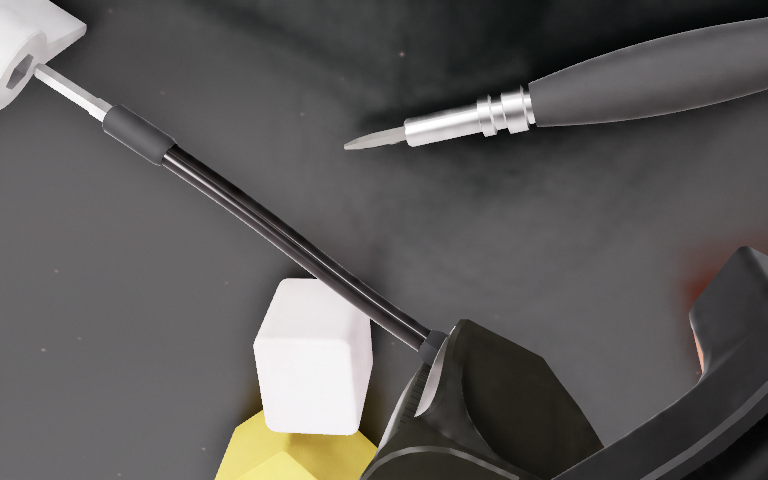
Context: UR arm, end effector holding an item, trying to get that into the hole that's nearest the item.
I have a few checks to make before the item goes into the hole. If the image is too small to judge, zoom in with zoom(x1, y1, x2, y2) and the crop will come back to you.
zoom(0, 0, 220, 220)
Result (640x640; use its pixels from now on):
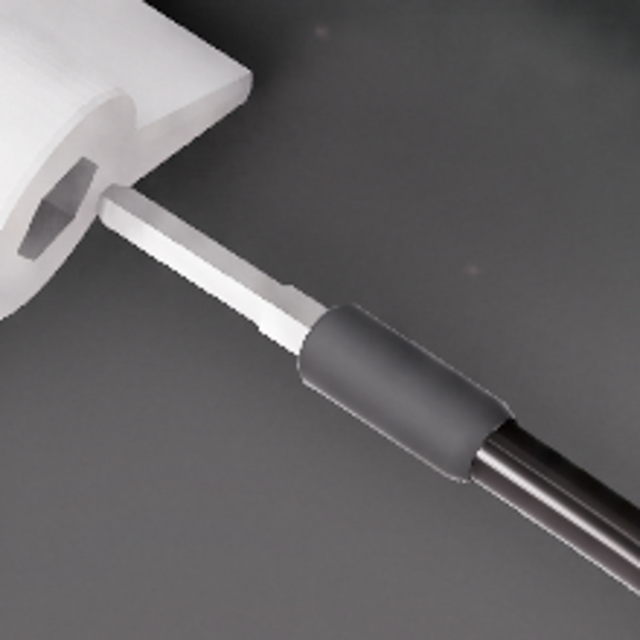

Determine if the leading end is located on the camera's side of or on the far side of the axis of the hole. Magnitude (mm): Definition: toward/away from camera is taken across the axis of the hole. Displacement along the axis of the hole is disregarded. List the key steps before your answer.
Leading end at x=106, y=198, hole at x=58, y=209
Gap along the axis ≈ 2.3 mm
Pushed straight in, it lands at x=79, y=181
Its miss has a component of 2.8 px away from the camera
Scale that way ≈ 3.63 px/mm
Offset = 2.8 / 3.63 = 0.8 mm
Final answer: far side, 0.8 mm

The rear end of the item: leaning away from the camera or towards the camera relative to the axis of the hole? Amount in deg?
towards, 14°
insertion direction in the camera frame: [-0.83, -0.53, -0.18]
